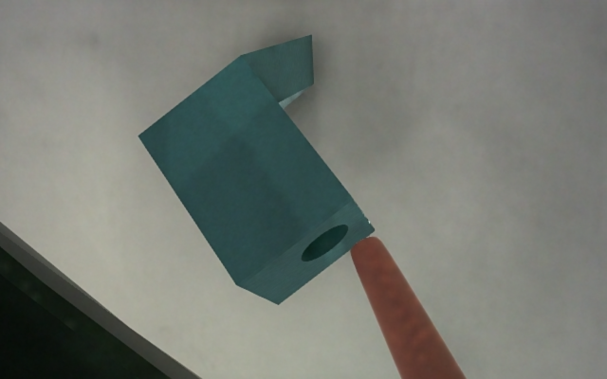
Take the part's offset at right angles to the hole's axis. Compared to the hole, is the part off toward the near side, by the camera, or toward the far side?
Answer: Toward the near side, 8.0 mm.
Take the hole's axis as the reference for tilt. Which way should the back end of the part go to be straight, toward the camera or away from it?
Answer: Away from the camera, by 8.9°.
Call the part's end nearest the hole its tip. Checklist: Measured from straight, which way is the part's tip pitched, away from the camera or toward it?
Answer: The tip is pitched 8.9° away from the camera.
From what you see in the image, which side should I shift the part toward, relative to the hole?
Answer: The left
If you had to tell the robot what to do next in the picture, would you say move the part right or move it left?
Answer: I'd say move it left.
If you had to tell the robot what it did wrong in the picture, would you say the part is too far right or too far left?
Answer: I'd say it's too far right.
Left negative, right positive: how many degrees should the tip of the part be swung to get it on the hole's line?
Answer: -10.0°
